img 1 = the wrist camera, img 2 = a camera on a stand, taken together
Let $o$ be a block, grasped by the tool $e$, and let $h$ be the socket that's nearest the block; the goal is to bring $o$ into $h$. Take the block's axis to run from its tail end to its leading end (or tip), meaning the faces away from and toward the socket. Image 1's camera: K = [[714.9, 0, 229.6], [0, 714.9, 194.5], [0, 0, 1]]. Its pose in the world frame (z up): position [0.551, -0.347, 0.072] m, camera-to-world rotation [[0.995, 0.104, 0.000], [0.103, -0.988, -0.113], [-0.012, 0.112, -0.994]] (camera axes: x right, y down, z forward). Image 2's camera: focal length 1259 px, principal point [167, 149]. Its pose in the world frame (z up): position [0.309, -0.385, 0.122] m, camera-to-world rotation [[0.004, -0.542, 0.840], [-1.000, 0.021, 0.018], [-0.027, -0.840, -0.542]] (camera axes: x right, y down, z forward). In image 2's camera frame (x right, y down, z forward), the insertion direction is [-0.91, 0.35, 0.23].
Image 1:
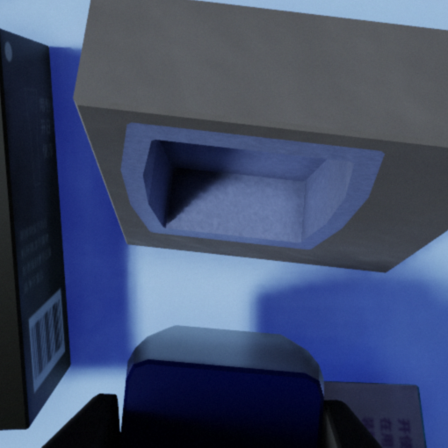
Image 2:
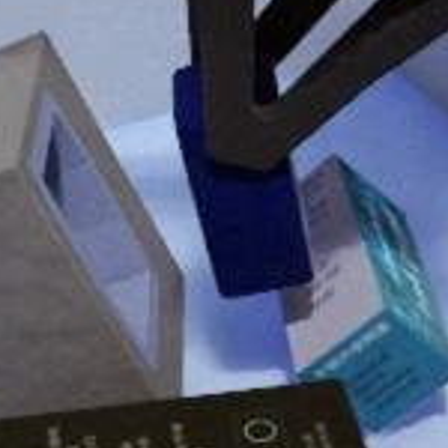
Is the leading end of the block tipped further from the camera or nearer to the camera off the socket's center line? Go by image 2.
nearer

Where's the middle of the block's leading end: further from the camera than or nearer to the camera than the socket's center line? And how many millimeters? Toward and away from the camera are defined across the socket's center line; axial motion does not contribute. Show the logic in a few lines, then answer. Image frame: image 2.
Image 2: leading end at [195, 186], socket at [100, 230]
Image 1: leading end at [227, 344], socket at [240, 201]
Let g be the gap along the axis, d the offset away from image 2's camera, and s the offset downward in image 2
s ≈ -1.8 mm
In image 2 it looks 24.5 mm out along the axis: 0.95 g + 0.3 d = 24.5
In image 1 it looks 0.2 mm across the axis (right is positive): 0.83 d - 0.55 s = 0.2
Solving: g = 26.1 mm, d = -1.0 mm
=> 1.0 mm nearer

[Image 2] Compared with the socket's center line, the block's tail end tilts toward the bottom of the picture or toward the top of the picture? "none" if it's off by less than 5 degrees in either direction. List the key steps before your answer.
Leading end at [195, 186]
20 mm back along its center line: [279, 169]
If it were straight, that would be at [274, 156]
The difference has a component of 14.3 px toward the bottom of the picture
At about 4.29 px/mm, that's 14.3 / 4.29 = 3.3 mm
Its tail end leans asin(3.3 / 20) = 9° that way, so its leading end points toward the top of the picture
=> down

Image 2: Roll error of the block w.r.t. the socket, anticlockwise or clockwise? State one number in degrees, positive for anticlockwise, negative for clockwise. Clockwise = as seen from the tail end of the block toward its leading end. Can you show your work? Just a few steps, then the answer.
Across its leading end, its midline runs from [172, 97] to [217, 267]
Matched to the socket, that would run from [172, 95] to [217, 269]
So it's rolled about 2° anticlockwise
=> 2
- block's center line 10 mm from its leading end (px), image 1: [222, 404]
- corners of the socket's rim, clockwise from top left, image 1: [135, 137], [370, 164], [310, 244], [152, 226]
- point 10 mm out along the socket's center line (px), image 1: [235, 254]
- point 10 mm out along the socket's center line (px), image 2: [138, 215]
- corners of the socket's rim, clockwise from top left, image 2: [55, 106], [150, 268], [146, 355], [41, 184]
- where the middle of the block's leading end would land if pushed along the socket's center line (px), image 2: [96, 223]
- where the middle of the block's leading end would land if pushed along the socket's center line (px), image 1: [242, 198]

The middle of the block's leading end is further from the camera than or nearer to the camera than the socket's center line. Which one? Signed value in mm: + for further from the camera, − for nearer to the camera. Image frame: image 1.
-2.0

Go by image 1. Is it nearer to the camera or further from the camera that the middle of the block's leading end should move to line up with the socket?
further
